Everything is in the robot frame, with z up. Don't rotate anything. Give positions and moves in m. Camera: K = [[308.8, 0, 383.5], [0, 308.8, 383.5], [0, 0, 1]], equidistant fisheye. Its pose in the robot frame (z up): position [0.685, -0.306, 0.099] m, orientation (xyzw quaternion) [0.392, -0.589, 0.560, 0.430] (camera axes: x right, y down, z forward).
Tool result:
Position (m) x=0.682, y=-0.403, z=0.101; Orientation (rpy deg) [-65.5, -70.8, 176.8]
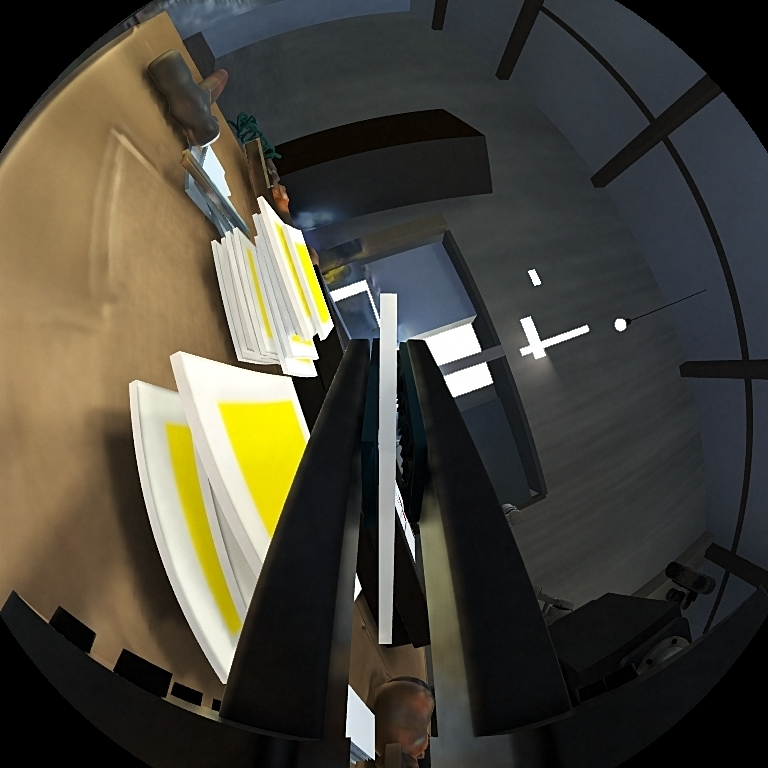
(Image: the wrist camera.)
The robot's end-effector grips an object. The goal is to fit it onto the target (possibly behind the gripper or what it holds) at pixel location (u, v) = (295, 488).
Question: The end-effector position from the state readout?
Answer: x=0.682, y=-0.403, z=0.101
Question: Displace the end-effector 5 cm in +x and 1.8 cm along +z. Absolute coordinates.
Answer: x=0.732, y=-0.403, z=0.119
